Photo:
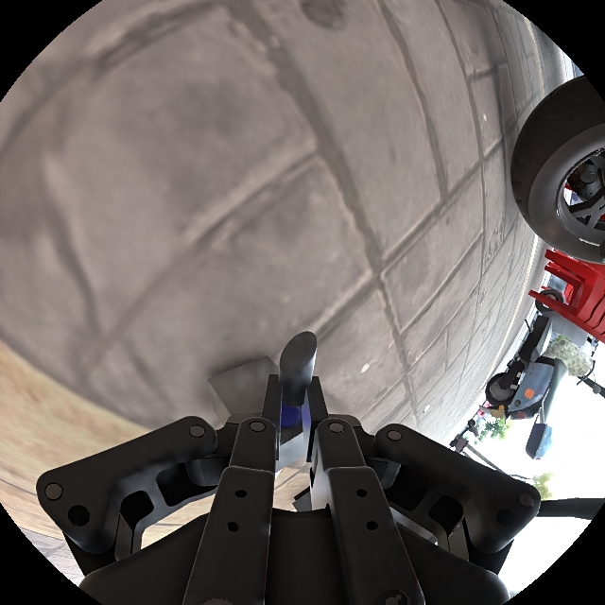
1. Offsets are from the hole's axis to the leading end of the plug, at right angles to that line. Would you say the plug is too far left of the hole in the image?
No
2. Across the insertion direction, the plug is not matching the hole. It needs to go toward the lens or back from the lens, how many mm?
Toward the lens, 2 mm.
